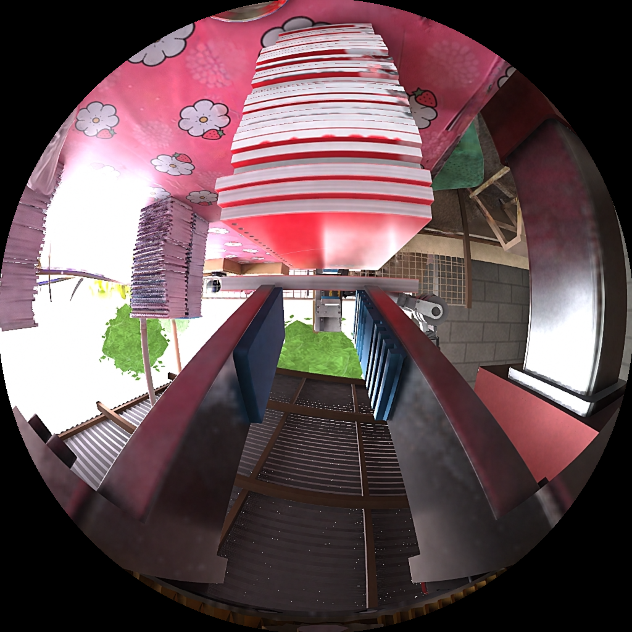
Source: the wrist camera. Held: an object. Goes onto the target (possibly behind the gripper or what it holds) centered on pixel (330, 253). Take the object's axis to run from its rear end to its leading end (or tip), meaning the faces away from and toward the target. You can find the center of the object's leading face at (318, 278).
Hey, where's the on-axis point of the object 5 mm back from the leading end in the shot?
(318, 285)
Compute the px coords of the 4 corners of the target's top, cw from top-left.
(218, 221), (433, 219), (377, 270), (291, 268)
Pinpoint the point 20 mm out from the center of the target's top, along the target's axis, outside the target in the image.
(330, 284)
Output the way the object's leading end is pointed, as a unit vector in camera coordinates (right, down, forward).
[0.01, -0.99, -0.16]
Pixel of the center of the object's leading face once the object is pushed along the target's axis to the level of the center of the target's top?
(319, 256)
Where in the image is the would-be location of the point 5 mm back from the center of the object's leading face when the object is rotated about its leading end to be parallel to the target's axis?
(318, 285)
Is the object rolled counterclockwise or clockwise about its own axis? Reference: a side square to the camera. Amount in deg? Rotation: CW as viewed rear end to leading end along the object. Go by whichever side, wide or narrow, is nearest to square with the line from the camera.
0.7° clockwise
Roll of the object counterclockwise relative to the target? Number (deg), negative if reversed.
-6.7
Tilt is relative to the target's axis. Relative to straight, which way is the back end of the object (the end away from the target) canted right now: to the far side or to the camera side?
Far side
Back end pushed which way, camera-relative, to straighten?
Toward the camera.
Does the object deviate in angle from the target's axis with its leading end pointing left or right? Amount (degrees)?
0.6° left
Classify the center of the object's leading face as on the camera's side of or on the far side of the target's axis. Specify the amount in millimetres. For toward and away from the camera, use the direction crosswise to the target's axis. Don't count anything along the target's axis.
Can't tell exactly from this view: somewhere between 2.0 mm to the far side and 14.0 mm to the far side. A closer look or another angle would help.
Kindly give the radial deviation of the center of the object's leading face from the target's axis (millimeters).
12.5
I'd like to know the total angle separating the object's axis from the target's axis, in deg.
5.5
